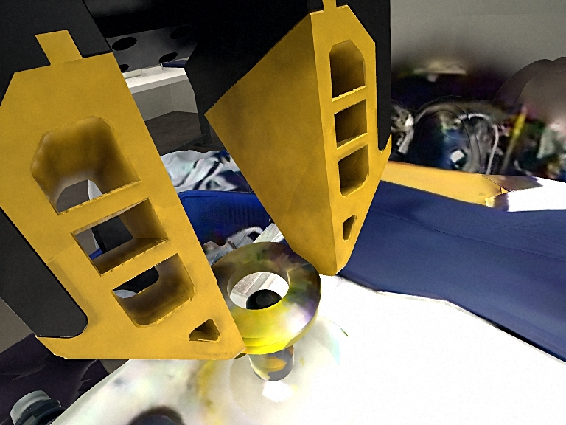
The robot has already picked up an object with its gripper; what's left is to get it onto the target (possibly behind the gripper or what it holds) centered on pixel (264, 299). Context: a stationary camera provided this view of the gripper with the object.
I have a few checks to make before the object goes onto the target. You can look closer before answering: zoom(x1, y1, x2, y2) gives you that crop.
zoom(160, 200, 340, 380)
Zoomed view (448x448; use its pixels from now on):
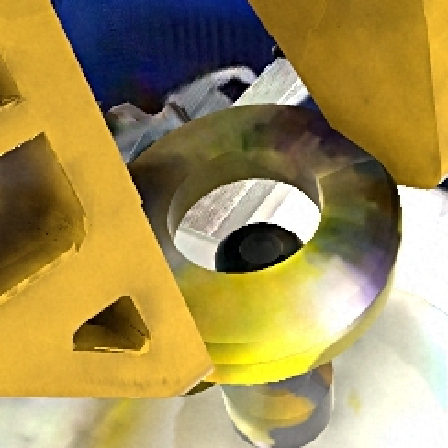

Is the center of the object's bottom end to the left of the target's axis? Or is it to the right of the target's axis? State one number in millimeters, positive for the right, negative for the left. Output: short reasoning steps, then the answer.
Lower end at (254, 236), target at (260, 248)
Gap along the axis ≈ 5.4 mm
Pushed straight on, it lands at (257, 269)
Its miss has a component of 4.9 px to the left
Scale that way ≈ 8.23 px/mm
Offset = 4.9 / 8.23 = 0.6 mm
So: -0.6

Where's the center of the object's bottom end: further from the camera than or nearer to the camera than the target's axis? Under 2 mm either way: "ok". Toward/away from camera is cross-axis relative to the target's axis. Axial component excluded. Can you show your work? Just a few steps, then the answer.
Lower end at (254, 236), target at (260, 248)
Gap along the axis ≈ 5.4 mm
Pushed straight on, it lands at (257, 269)
Its miss has a component of 20.1 px nearer to the camera
Scale that way ≈ 6.15 px/mm
Offset = 20.1 / 6.15 = 3.3 mm
So: Nearer

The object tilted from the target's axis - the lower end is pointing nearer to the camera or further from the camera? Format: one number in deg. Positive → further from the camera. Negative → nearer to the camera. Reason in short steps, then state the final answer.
If it were straight, the object would be seen about 45° from end-on
It's seen about 40° from end-on
Its upper end leans 45 - 40 = 5° nearer to the camera, so its lower end points further from the camera
So: 5

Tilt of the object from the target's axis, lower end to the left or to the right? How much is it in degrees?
Right, 3°

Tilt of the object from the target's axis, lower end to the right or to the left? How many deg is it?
Right, 3°
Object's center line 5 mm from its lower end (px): (248, 207)
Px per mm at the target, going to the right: 8.1
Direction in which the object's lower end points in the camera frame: [0.08, 0.80, 0.59]
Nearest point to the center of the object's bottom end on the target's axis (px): (256, 216)
